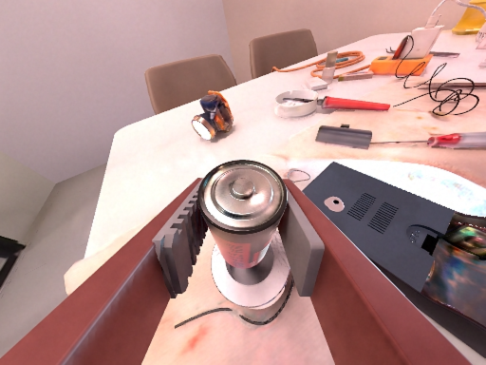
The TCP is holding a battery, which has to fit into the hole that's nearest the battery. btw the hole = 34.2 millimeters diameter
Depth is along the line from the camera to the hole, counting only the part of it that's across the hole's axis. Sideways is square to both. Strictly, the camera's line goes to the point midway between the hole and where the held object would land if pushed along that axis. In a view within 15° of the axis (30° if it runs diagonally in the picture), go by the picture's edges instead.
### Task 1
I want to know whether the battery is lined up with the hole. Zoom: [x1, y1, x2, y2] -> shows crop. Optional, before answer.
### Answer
[170, 170, 320, 320]
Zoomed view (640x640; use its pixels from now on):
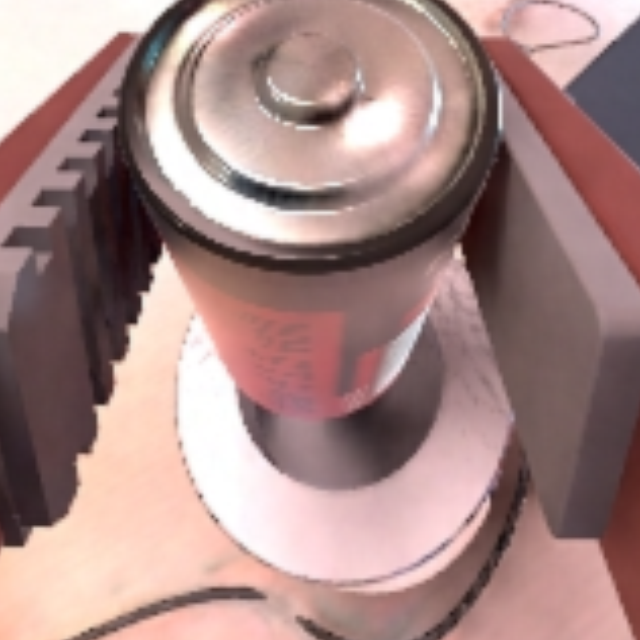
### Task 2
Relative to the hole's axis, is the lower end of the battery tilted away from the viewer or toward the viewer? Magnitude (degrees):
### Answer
Away, 7°
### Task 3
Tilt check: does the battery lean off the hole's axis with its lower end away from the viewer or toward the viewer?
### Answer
Away
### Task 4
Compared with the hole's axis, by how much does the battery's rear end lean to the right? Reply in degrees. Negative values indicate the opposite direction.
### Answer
7
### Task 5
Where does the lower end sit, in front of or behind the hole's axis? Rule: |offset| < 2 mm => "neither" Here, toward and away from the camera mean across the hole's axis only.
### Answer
Behind
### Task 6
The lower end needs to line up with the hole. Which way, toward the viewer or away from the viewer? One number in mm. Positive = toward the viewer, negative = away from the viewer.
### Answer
5
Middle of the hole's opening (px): (336, 363)
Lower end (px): (313, 303)
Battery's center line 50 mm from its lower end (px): (310, 128)
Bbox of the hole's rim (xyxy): [235, 262, 443, 489]
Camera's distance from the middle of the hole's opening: 11.4 cm
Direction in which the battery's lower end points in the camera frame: [0.01, 0.63, 0.77]
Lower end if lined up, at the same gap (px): (324, 337)
